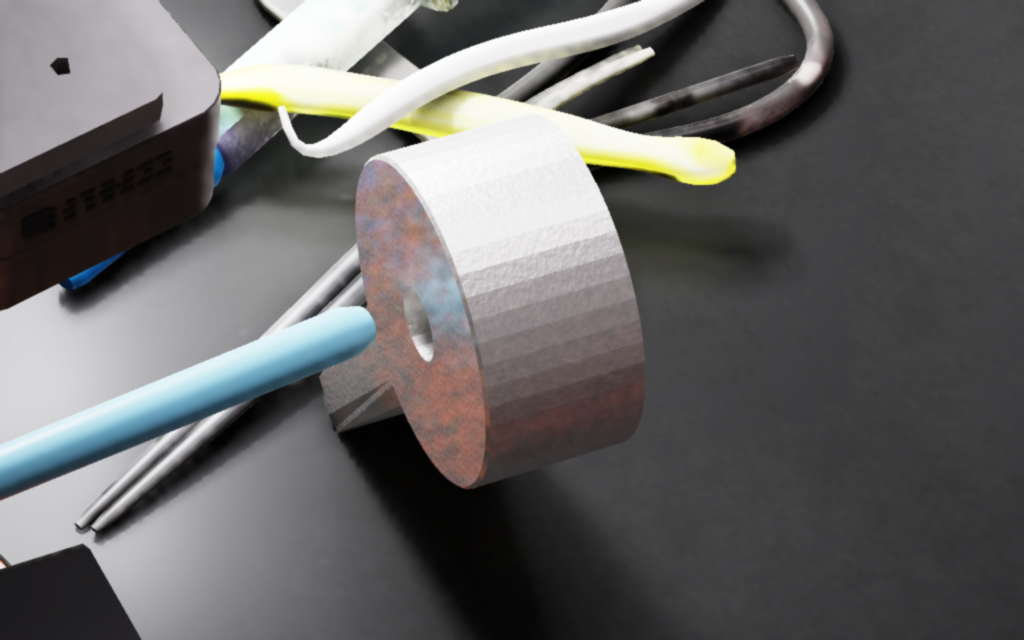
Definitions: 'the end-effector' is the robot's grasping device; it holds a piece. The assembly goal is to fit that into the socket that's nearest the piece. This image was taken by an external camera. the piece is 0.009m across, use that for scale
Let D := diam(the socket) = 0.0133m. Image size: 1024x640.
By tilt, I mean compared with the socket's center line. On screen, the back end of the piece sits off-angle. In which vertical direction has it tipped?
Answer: Down
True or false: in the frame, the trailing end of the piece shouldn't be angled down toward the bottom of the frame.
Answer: True
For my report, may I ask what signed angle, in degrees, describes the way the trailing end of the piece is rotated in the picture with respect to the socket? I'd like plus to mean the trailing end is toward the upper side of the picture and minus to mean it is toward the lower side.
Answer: -5°
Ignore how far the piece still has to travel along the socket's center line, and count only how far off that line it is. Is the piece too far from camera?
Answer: Yes
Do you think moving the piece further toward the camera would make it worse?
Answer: No
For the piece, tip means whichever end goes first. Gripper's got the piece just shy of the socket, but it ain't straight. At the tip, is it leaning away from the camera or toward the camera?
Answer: Away
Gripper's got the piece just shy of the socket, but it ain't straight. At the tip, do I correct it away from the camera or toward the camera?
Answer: Toward
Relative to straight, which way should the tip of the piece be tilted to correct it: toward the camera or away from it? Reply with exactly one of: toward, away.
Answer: toward
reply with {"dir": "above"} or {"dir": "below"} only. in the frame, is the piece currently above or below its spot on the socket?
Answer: {"dir": "above"}
